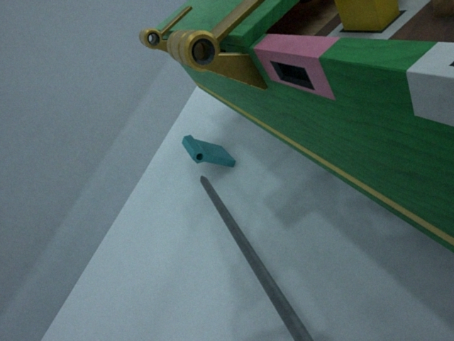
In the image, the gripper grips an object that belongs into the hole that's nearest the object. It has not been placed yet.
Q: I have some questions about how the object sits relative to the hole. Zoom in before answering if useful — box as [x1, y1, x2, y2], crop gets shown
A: [140, 110, 240, 210]
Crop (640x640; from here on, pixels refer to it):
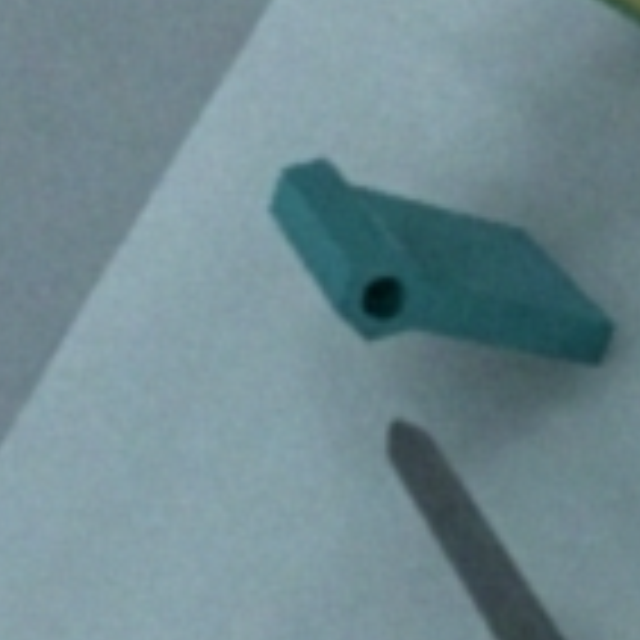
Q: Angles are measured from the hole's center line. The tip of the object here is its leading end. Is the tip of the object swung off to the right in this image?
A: Yes.
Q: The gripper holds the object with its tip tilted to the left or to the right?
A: The tip is tilted to the right.
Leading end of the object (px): (396, 427)
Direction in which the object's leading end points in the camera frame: [-0.34, -0.39, 0.85]
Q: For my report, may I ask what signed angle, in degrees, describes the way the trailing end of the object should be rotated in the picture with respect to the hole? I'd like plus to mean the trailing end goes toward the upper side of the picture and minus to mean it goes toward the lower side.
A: -4°
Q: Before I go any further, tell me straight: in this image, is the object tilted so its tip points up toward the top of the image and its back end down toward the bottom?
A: No
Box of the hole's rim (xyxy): [361, 276, 406, 320]
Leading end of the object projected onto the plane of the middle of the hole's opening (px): (324, 315)
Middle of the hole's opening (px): (384, 298)
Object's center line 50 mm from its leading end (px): (526, 635)
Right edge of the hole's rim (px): (407, 294)
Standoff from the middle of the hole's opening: 33.9 mm
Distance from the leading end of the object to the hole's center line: 8.8 mm
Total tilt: 4°
